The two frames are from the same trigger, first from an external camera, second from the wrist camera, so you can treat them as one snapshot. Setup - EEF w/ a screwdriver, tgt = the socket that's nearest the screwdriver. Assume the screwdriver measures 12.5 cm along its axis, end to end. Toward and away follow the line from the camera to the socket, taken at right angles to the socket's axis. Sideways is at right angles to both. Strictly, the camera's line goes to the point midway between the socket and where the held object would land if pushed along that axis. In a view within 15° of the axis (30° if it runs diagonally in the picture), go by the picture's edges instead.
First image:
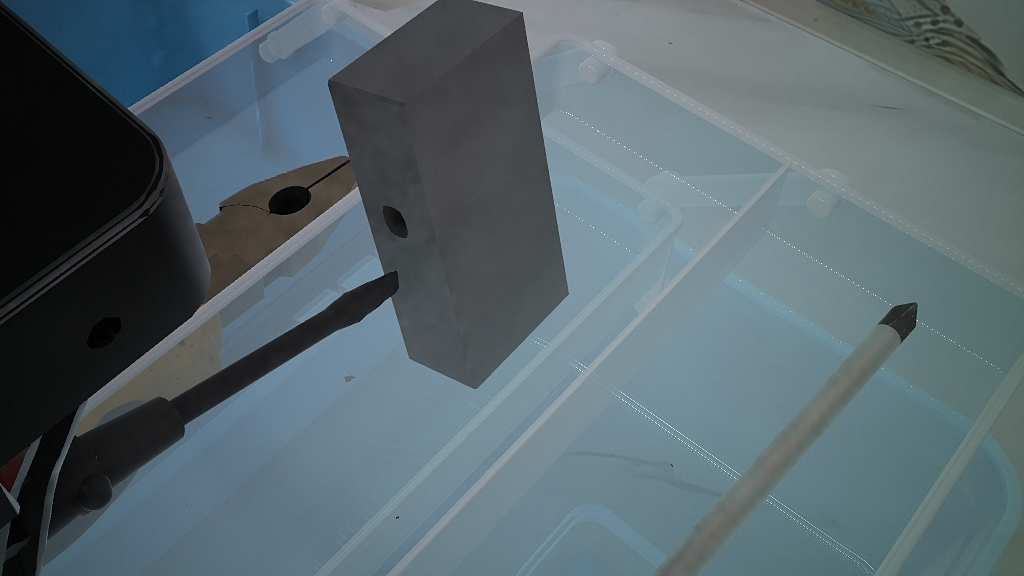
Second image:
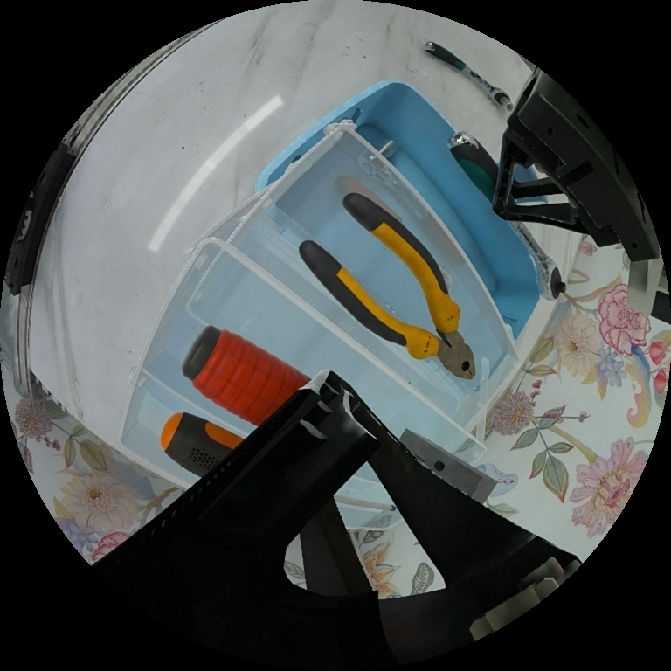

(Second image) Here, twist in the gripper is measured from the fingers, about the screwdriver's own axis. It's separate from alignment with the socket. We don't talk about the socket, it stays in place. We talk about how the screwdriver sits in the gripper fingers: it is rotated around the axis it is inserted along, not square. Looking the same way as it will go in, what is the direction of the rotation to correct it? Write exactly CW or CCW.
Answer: CW
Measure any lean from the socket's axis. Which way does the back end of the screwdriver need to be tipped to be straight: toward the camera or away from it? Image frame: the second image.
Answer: The back end needs to be tipped away from the camera.
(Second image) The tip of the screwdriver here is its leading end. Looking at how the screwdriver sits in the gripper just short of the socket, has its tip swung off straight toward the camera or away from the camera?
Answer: Its tip has swung 11° away from the camera.
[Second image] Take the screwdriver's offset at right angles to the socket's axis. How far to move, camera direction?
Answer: 9.4 mm toward the camera.
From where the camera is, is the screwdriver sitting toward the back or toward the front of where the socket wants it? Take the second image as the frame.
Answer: back
